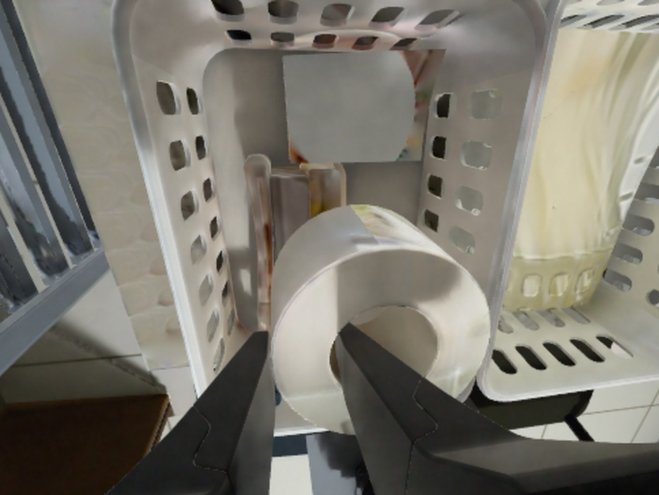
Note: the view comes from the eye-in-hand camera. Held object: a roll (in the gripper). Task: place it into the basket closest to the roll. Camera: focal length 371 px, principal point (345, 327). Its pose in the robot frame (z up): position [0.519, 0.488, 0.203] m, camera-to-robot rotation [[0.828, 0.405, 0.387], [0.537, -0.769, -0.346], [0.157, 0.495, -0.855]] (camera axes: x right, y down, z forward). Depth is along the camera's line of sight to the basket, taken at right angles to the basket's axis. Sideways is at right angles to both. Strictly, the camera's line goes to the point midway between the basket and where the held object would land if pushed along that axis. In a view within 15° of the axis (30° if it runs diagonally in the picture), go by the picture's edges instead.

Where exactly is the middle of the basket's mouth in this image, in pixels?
(346, 266)
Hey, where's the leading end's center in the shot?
(355, 289)
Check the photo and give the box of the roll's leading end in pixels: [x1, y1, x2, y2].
[270, 204, 434, 357]
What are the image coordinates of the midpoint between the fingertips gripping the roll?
(298, 343)
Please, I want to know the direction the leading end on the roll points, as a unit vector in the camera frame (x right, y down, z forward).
[-0.17, -0.51, 0.84]
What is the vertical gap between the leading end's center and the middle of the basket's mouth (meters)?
0.004 m
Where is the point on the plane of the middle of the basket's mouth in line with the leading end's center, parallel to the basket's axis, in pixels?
(353, 285)
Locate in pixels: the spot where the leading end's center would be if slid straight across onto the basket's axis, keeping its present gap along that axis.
(348, 270)
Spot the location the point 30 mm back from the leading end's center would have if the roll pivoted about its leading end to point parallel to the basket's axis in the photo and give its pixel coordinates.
(373, 331)
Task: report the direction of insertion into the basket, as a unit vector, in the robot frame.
[0.00, 0.00, -1.00]
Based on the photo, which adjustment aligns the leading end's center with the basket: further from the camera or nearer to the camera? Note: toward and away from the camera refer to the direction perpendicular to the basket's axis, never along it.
nearer
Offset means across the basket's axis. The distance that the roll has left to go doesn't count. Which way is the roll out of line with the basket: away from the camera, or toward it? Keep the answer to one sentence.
It is out of line away from the camera.
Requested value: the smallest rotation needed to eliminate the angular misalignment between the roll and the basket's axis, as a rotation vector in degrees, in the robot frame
[0, -1, 0]
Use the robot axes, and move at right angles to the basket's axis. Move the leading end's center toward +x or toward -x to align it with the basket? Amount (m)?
-x, 0.006 m
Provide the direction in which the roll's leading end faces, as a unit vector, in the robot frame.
[-0.02, 0.01, -1.00]
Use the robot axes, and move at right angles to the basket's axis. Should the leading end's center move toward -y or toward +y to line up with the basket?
+y
